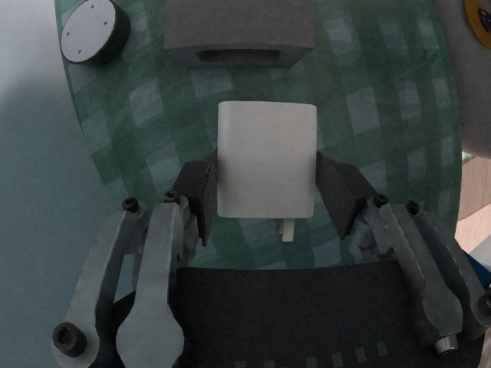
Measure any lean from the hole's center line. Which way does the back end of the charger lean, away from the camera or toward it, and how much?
Toward the camera, 10 degrees.
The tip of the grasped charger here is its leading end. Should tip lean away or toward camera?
toward
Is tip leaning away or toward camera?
away
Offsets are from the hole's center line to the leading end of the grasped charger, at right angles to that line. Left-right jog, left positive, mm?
15.6 mm
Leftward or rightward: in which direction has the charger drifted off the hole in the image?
Rightward
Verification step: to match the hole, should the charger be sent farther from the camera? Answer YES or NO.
YES
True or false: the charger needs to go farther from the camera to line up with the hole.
True
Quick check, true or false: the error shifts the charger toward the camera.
True
